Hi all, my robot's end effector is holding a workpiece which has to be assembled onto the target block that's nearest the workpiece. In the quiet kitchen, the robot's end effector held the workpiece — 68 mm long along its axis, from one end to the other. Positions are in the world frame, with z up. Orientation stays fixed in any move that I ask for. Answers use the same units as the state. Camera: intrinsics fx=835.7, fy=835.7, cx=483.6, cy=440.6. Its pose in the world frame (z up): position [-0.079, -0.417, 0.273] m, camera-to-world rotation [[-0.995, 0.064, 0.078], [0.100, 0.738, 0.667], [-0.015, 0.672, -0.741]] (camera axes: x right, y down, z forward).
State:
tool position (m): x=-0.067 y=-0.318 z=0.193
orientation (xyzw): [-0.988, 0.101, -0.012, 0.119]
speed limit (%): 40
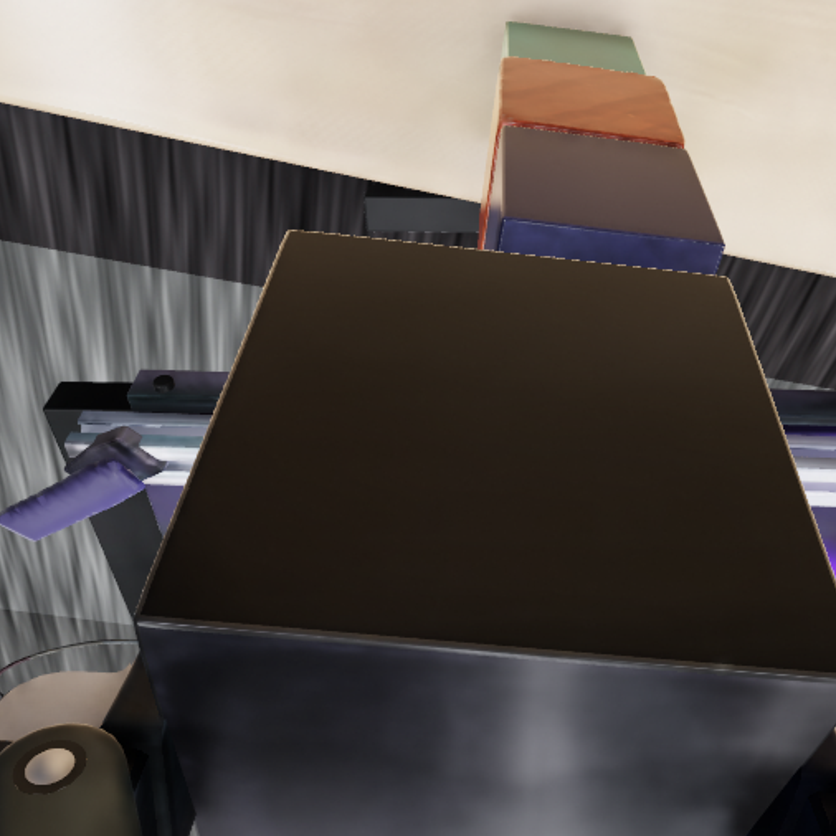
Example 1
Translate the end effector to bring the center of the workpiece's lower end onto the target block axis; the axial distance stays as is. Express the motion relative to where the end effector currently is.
x=-0.022 y=0.019 z=0.000
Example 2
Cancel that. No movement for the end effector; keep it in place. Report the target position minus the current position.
x=0.000 y=0.000 z=0.000
